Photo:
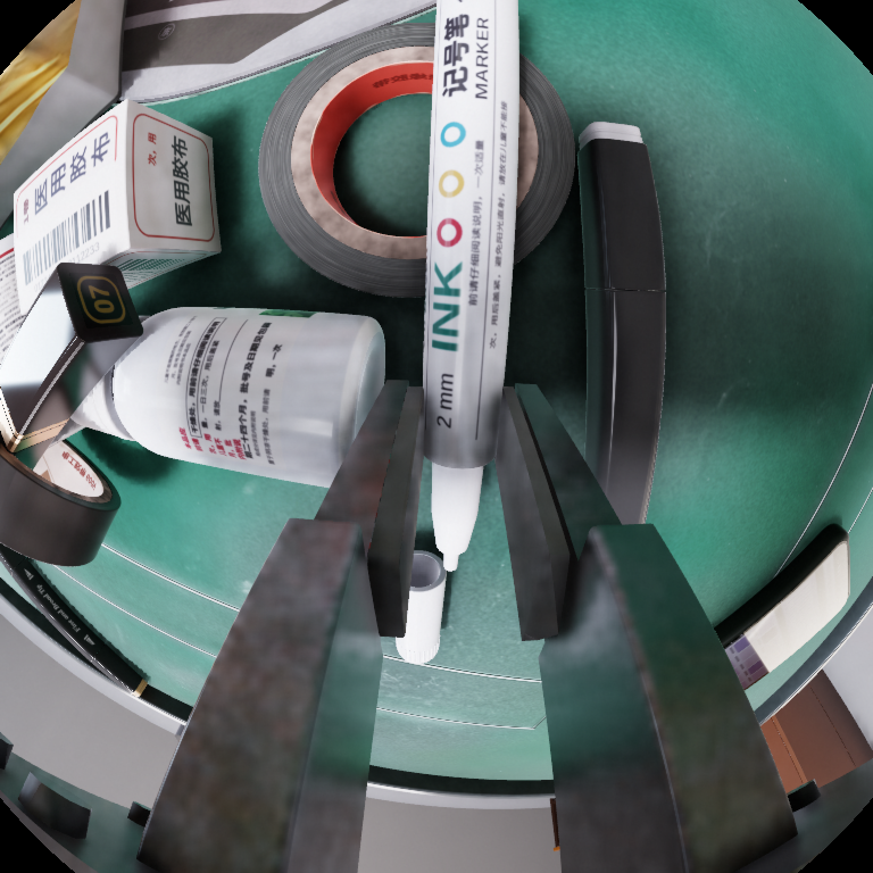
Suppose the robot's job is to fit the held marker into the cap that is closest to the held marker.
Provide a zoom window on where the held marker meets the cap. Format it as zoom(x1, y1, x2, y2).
zoom(340, 480, 560, 700)
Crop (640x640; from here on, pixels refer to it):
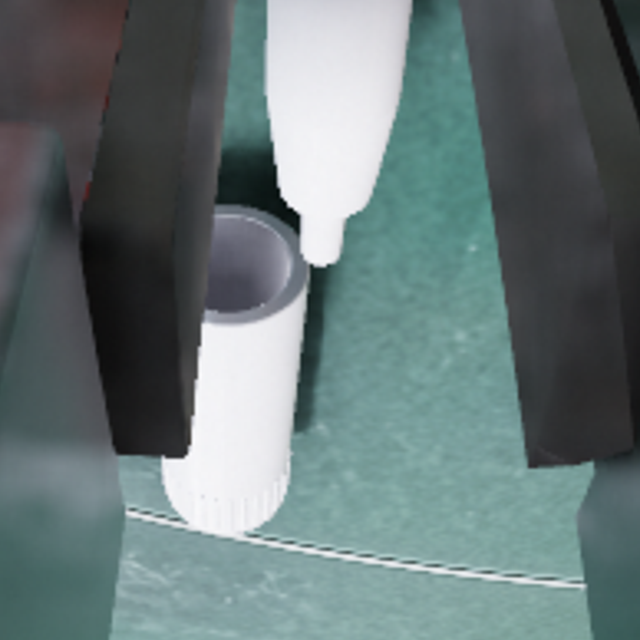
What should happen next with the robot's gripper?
Swing the held marker's back end 6 degrees towards the camera, pivoting on its leading end. Shift the held marker 8.0 mm left and 4.4 mm away from the camera. Then guide it straight in.
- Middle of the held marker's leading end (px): [320, 261]
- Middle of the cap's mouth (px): [227, 262]
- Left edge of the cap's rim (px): [165, 258]
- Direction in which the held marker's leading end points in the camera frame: [-0.03, 0.91, 0.42]
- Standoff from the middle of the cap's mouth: 6.1 mm
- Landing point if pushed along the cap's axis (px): [315, 305]
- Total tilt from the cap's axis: 6 degrees
